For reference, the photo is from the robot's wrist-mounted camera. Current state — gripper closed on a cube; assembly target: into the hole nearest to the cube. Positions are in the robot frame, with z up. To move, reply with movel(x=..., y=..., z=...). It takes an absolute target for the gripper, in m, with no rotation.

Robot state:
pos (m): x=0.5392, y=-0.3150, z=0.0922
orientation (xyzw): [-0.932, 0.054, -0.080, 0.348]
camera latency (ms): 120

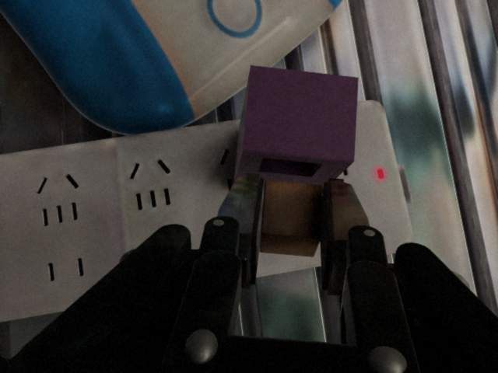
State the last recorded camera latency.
120 ms
